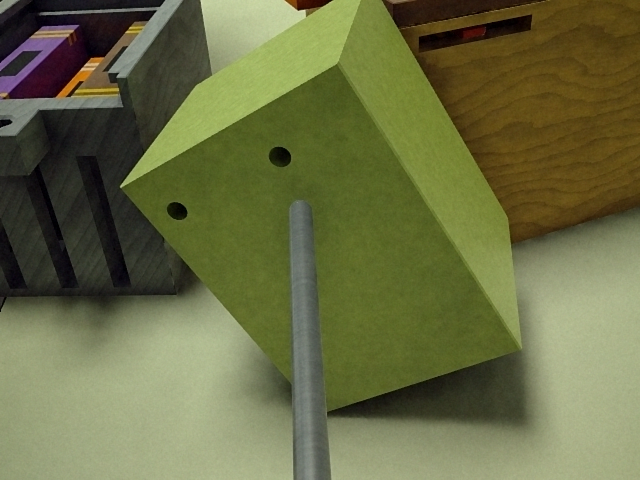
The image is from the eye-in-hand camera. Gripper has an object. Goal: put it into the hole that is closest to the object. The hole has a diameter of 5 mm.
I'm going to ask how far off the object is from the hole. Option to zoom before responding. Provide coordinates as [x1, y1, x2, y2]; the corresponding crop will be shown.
[190, 100, 410, 320]
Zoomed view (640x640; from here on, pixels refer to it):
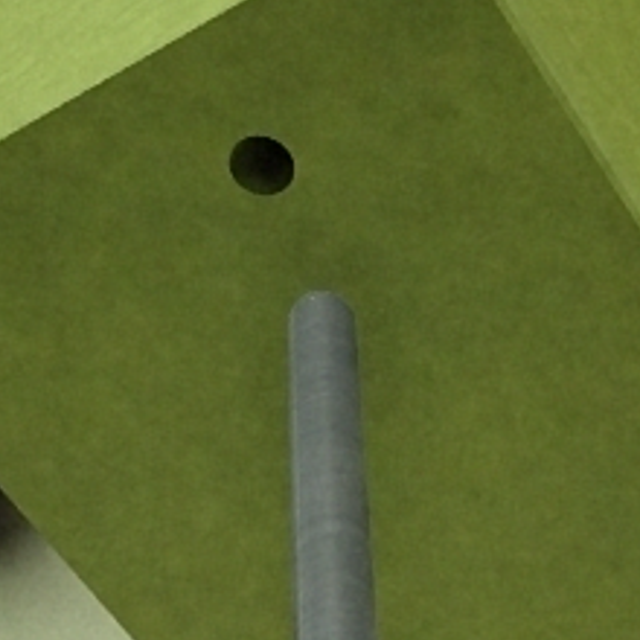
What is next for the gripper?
Swing the object's back end 9.8 degrees to the left and 7.3 degrees away from the viewer, pivoting on its leading end. Move the object 7.4 mm to the left and 3.2 mm away from the viewer. Then push it straight in.
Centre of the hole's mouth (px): (261,165)
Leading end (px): (321,307)
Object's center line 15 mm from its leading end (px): (326,430)
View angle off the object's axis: 29.2 degrees
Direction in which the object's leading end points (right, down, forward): [-0.05, -0.53, 0.85]
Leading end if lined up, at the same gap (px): (202,305)
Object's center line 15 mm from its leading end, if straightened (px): (276,441)
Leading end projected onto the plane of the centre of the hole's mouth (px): (368,167)
